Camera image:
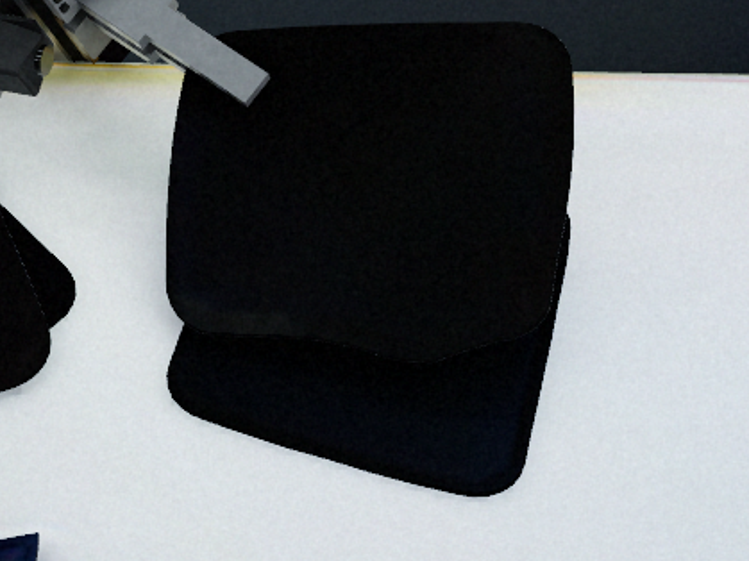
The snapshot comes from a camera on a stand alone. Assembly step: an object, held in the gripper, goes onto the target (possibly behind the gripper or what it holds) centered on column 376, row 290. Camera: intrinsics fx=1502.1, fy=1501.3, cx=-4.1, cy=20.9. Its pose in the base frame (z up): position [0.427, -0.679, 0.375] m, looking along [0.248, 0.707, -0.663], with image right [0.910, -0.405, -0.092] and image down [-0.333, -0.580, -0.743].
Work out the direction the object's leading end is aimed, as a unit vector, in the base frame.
[0.38, 0.21, -0.90]
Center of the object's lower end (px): (361, 183)
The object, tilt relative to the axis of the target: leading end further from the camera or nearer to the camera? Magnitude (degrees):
Further, 24 degrees
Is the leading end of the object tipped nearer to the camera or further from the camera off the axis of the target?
Further
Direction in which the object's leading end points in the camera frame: [0.35, 0.42, 0.84]
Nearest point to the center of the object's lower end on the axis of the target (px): (384, 227)
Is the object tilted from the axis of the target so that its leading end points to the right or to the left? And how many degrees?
Right, 10 degrees
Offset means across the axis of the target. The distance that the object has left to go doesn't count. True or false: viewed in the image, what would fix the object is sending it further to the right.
True
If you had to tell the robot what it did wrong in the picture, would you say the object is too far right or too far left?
I'd say it's too far left.
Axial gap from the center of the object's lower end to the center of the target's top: 33 mm
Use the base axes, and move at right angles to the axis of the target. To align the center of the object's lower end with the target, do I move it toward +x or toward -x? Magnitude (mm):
-x, 4 mm
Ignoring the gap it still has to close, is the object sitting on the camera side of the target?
No
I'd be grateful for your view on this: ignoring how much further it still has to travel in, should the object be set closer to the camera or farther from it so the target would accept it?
closer
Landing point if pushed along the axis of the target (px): (355, 246)
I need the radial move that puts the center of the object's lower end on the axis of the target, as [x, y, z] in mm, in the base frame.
[-4.5, -19.5, 0.0]
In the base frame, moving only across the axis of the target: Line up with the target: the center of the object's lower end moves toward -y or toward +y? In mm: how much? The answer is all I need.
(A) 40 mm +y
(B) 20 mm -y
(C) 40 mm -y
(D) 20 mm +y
B
